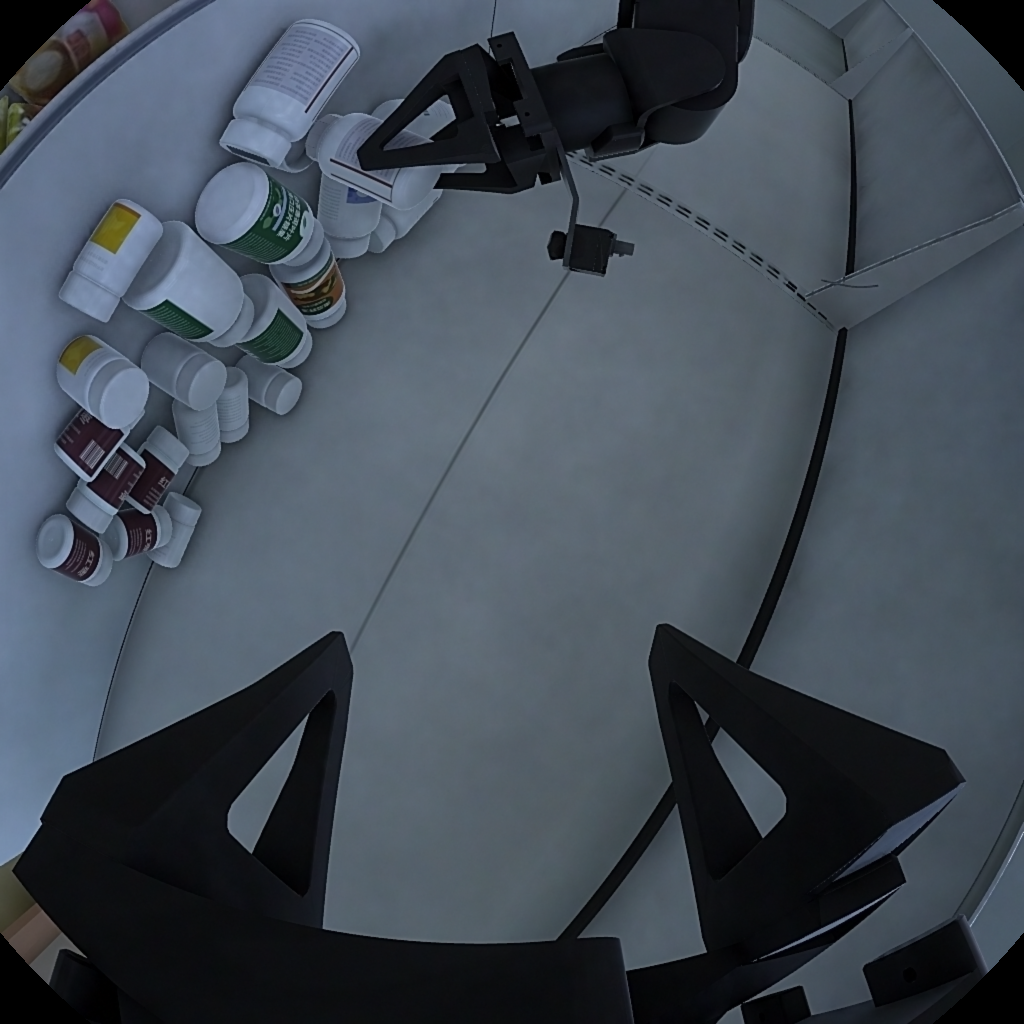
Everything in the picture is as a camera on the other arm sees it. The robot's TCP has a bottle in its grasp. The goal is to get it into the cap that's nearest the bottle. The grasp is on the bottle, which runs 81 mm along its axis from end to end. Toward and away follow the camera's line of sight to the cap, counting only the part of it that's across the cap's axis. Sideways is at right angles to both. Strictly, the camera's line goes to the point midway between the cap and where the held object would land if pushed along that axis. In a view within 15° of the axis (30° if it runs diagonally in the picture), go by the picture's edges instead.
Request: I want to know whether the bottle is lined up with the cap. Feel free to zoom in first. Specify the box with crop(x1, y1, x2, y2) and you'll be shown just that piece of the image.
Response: crop(290, 0, 510, 220)
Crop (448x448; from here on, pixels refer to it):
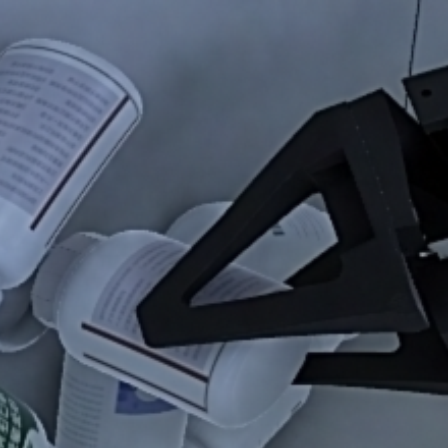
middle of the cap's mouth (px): (28, 296)
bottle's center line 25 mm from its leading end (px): (127, 301)
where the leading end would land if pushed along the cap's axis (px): (48, 273)

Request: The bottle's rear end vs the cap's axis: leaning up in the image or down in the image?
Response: down

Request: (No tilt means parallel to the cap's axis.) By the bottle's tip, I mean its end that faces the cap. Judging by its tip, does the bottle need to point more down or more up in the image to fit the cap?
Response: down

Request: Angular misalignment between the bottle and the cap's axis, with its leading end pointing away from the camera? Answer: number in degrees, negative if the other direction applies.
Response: -1.1
